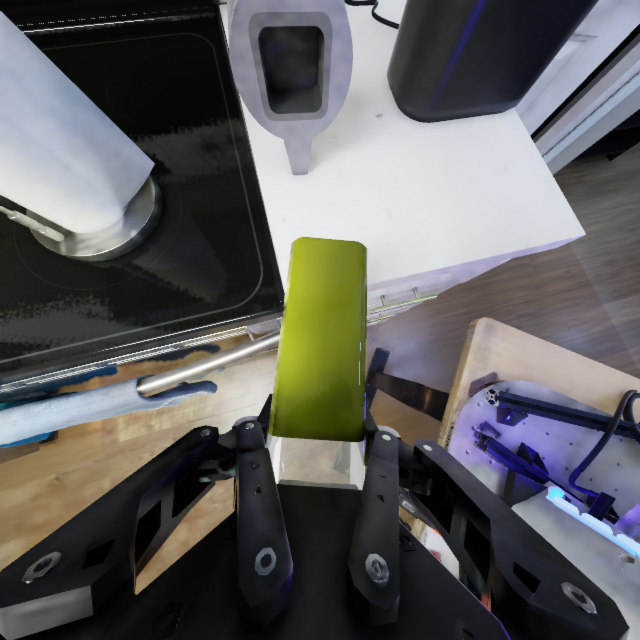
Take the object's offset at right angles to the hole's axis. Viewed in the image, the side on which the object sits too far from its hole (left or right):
Right
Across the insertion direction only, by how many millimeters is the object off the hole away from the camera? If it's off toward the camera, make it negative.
+4.6 mm
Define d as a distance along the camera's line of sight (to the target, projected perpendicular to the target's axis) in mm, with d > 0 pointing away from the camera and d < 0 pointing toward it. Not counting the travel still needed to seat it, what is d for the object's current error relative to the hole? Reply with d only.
4.6
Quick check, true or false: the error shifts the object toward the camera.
False
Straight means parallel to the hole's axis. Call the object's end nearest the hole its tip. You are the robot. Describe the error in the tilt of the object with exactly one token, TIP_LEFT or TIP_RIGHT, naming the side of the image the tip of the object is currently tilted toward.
TIP_RIGHT
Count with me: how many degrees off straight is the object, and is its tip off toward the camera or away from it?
4 degrees, away from the camera.
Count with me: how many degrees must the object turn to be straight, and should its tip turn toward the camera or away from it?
4 degrees, toward the camera.
